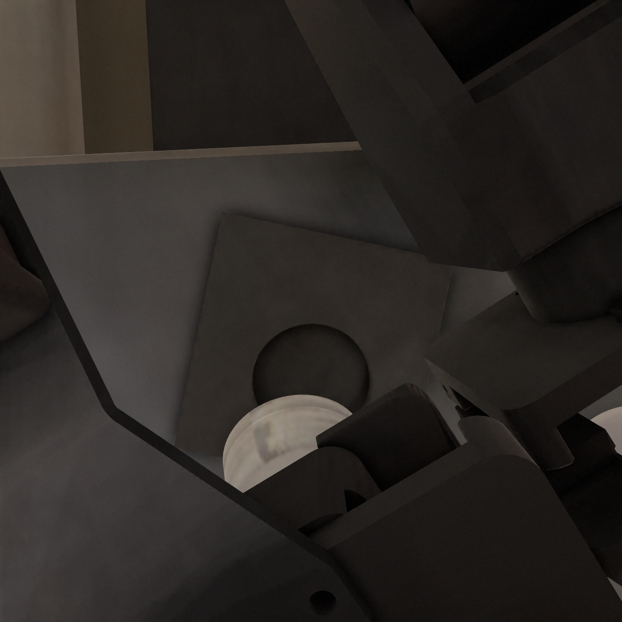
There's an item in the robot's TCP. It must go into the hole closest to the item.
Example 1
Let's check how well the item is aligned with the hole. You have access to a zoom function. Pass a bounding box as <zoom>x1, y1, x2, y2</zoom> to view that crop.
<zoom>130, 250, 450, 570</zoom>
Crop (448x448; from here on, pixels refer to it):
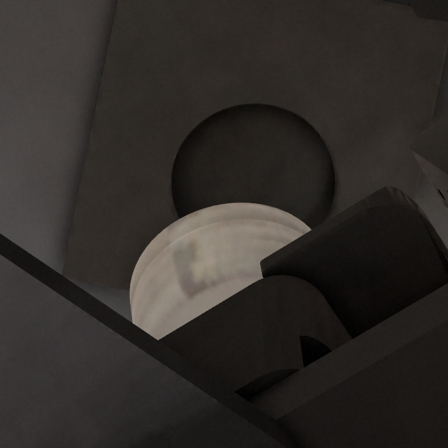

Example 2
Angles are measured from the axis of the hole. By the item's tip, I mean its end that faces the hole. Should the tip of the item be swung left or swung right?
It should be swung right.

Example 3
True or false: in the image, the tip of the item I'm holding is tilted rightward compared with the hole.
False
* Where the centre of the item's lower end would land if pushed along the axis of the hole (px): (229, 247)

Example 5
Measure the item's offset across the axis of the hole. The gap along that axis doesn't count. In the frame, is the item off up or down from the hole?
down

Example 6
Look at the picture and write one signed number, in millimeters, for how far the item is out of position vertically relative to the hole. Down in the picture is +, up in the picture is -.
+14.6 mm
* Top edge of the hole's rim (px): (254, 103)
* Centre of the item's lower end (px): (230, 283)
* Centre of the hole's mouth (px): (254, 189)
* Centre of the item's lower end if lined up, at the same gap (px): (260, 214)

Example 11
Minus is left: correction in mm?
6.3 mm

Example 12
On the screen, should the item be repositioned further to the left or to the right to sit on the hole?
It should be repositioned further to the right.

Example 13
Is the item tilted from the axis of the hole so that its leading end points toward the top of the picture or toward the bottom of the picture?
Up

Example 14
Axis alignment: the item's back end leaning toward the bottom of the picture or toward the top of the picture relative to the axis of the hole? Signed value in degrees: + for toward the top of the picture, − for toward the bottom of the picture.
-24
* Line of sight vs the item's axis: 39°

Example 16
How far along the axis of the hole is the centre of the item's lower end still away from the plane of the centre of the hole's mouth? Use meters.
Can't tell exactly when looking along the axis: roughly 0.0320 to 0.0570 m. A side view would help.
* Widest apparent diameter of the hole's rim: 172 px
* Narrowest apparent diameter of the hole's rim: 169 px
